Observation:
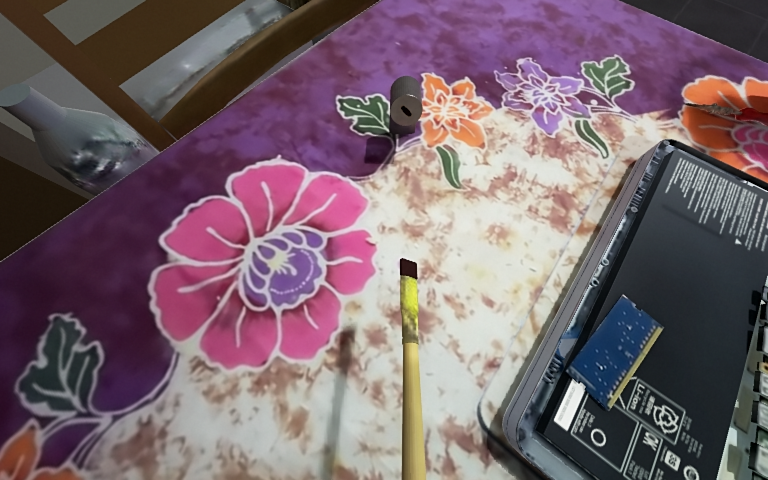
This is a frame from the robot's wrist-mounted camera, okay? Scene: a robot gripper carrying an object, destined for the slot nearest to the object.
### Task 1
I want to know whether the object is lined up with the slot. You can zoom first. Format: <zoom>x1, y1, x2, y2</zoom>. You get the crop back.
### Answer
<zoom>270, 20, 610, 360</zoom>
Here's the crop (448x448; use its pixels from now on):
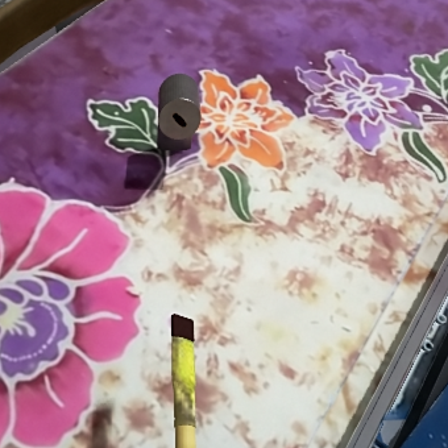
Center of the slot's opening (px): (179, 120)
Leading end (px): (182, 317)
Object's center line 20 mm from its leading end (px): (183, 365)
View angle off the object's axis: 60.9°
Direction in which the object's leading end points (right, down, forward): [0.03, -0.83, 0.55]
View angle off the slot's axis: 31.1°
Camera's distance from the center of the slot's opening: 24.0 cm
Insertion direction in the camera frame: [0.02, -0.84, 0.55]
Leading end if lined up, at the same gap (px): (187, 320)
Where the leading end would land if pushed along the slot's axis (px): (176, 115)
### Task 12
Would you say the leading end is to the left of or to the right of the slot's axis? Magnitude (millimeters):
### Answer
Left, 2 mm
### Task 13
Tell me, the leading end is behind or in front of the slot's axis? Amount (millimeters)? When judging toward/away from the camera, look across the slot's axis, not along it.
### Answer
In front, 3 mm
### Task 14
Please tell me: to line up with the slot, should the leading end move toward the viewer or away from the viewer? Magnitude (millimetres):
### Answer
Away, 3 mm
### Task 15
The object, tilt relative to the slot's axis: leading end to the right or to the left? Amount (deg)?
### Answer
Right, 0.3°
